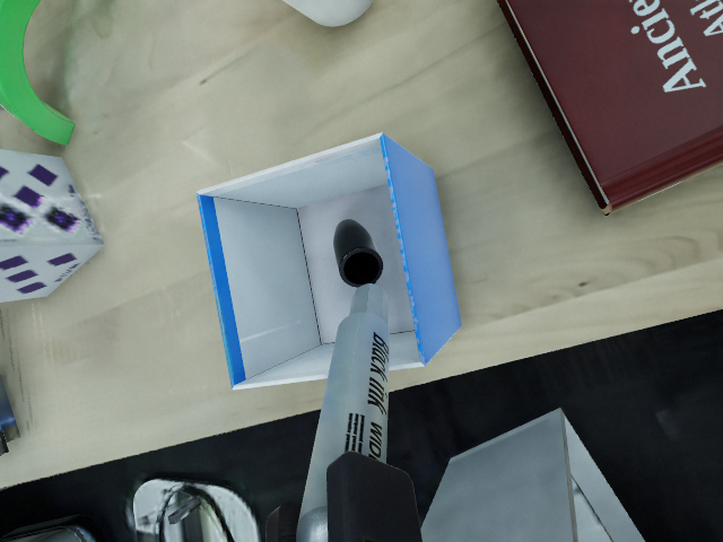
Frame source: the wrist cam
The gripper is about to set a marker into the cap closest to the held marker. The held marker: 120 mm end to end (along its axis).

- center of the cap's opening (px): (361,268)
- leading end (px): (370,299)
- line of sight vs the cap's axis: 29 deg
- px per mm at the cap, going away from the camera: 1.8
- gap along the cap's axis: 26.7 mm
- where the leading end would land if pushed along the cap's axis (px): (361,271)
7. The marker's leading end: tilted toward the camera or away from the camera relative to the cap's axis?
away
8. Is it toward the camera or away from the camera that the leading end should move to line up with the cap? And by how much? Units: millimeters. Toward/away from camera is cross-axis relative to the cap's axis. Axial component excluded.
toward, 1.6 mm
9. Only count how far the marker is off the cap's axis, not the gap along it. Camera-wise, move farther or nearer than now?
Nearer
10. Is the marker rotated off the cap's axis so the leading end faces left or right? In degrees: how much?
right, 13 deg
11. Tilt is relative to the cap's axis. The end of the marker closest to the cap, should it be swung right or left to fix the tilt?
It should be swung left.
